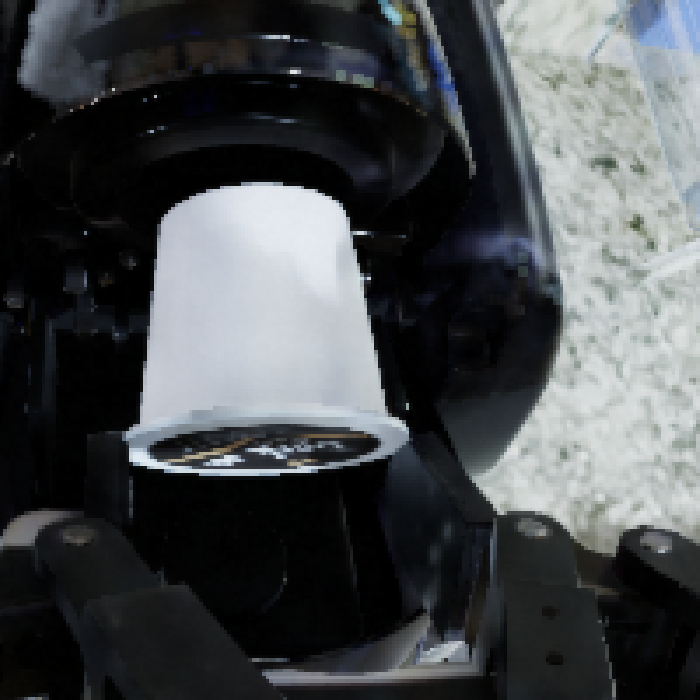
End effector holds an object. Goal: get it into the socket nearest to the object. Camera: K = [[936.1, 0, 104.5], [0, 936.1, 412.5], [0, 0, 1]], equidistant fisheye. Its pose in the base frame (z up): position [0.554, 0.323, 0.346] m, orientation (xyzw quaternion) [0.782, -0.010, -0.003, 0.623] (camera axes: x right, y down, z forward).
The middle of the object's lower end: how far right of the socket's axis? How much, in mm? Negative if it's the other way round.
3
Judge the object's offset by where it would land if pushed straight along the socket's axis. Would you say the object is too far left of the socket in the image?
No
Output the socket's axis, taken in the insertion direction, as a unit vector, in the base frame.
[0.00, 0.00, -1.00]
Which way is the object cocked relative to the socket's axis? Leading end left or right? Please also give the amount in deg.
0°
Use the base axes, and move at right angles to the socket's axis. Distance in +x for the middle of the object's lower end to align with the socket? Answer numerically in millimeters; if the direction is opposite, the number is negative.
-3
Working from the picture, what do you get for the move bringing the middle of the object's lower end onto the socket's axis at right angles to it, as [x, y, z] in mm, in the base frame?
[-3.0, -2.6, 0.0]
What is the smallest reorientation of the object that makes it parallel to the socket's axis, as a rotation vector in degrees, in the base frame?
[0, 0, 0]
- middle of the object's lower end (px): (254, 226)
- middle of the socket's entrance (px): (235, 201)
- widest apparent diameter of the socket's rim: 238 px
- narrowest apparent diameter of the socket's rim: 104 px
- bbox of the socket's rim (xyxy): [116, 143, 354, 248]
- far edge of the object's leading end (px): (255, 262)
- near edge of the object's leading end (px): (252, 183)
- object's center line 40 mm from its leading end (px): (264, 432)
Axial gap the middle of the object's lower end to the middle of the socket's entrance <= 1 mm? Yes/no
no
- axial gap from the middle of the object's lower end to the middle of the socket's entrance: 7 mm
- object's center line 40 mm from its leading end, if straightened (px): (265, 433)
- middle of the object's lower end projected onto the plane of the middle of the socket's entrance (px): (251, 196)
